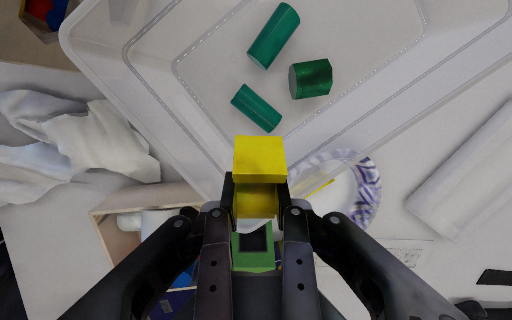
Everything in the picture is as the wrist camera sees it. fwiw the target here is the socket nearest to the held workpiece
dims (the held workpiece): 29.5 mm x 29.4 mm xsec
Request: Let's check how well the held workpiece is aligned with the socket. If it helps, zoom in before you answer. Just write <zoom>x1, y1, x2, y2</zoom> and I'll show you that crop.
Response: <zoom>130, 110, 330, 310</zoom>
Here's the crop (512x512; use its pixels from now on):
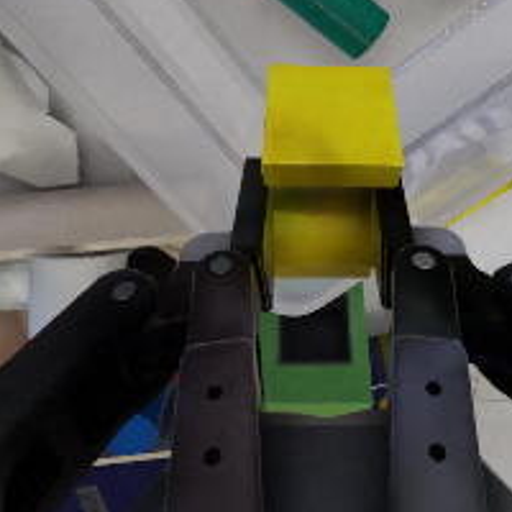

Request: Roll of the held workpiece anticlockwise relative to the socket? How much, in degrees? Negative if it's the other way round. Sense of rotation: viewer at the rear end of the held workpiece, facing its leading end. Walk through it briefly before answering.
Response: Across its leading end, its midline runs from [273, 233] to [366, 233]
Matched to the socket, that would run from [273, 233] to [366, 233]
So it's rolled about 0°
Final answer: 0

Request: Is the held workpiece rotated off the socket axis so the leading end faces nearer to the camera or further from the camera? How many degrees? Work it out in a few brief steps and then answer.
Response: If it were straight, the held workpiece would be seen about 31° from end-on
It's seen about 28° from end-on
Its rear end leans 31 - 28 = 3° nearer to the camera, so its leading end points further from the camera
Final answer: Further, 3°

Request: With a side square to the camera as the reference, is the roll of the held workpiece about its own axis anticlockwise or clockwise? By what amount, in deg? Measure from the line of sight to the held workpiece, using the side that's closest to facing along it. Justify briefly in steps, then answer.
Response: Across its leading end, its midline runs from [273, 233] to [366, 233]
Square to the camera, that would run from [273, 229] to [366, 238]
So it's rolled about 6° anticlockwise
Final answer: Anticlockwise, 6°

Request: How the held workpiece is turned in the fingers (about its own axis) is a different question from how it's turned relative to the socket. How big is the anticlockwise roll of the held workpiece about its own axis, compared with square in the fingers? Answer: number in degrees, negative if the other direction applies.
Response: 0

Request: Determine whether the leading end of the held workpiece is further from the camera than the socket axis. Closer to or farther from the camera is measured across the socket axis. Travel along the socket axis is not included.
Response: No

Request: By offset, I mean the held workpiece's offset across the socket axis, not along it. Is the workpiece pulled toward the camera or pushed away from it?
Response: pulled
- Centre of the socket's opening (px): [314, 326]
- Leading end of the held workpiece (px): [320, 233]
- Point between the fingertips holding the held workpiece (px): [322, 185]
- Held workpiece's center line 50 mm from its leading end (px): [329, 133]
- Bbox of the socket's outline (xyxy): [280, 294, 350, 362]
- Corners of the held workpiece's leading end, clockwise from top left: [275, 192], [363, 193], [370, 279], [270, 279]
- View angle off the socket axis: 21°
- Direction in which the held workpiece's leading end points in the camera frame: [-0.05, 0.63, 0.77]
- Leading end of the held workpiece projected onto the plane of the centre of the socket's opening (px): [309, 339]
